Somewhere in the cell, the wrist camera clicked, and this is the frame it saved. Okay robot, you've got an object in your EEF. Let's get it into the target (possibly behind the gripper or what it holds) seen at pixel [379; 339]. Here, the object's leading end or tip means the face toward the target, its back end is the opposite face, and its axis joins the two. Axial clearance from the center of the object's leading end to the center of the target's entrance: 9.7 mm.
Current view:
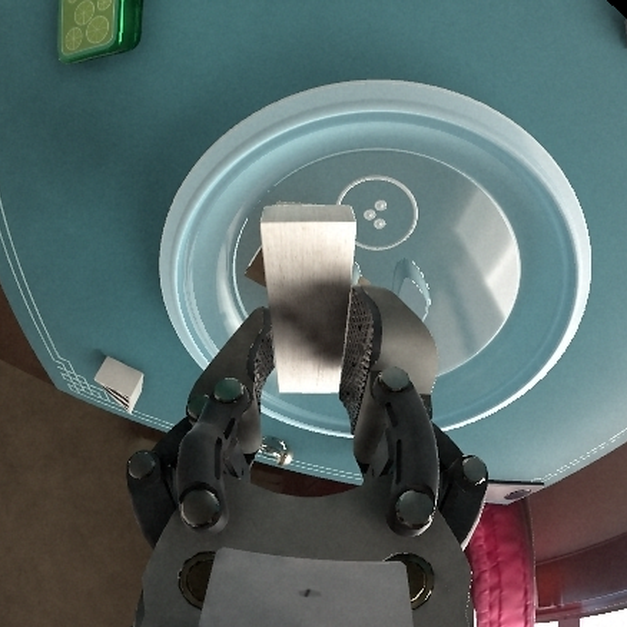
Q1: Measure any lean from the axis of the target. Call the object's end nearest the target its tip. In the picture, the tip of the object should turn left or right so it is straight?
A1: right
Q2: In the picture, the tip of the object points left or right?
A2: left
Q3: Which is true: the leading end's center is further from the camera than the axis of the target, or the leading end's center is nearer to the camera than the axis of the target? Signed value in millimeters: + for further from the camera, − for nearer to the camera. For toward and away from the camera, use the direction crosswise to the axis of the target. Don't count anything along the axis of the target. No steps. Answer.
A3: -28
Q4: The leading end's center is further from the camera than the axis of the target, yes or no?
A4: no
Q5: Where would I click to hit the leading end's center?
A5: [308, 304]
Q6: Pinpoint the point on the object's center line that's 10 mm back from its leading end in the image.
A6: [308, 320]
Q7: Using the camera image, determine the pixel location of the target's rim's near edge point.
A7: [404, 110]
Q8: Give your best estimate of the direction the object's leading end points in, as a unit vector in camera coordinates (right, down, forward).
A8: [0.03, -0.73, 0.68]
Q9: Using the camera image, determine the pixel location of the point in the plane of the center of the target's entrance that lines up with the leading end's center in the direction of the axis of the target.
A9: [311, 290]
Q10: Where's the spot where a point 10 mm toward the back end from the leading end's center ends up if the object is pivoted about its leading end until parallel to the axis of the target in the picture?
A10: [305, 320]
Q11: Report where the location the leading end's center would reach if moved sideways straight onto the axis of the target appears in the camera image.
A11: [379, 353]
